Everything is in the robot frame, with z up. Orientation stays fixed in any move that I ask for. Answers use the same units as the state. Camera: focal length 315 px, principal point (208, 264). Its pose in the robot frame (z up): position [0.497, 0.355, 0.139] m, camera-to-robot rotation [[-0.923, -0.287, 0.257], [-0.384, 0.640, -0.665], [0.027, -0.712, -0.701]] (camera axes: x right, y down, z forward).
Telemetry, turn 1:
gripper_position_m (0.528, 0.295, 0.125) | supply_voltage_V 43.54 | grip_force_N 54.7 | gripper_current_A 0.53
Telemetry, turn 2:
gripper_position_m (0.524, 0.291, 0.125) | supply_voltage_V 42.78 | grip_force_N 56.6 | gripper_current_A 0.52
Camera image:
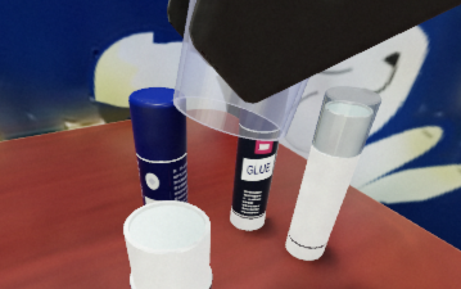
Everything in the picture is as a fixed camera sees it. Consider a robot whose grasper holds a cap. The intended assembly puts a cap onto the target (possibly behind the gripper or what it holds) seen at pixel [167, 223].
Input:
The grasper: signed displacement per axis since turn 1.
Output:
(-0.004, -0.004, 0.000)

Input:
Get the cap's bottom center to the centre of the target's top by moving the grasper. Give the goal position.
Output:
(0.536, 0.301, 0.100)
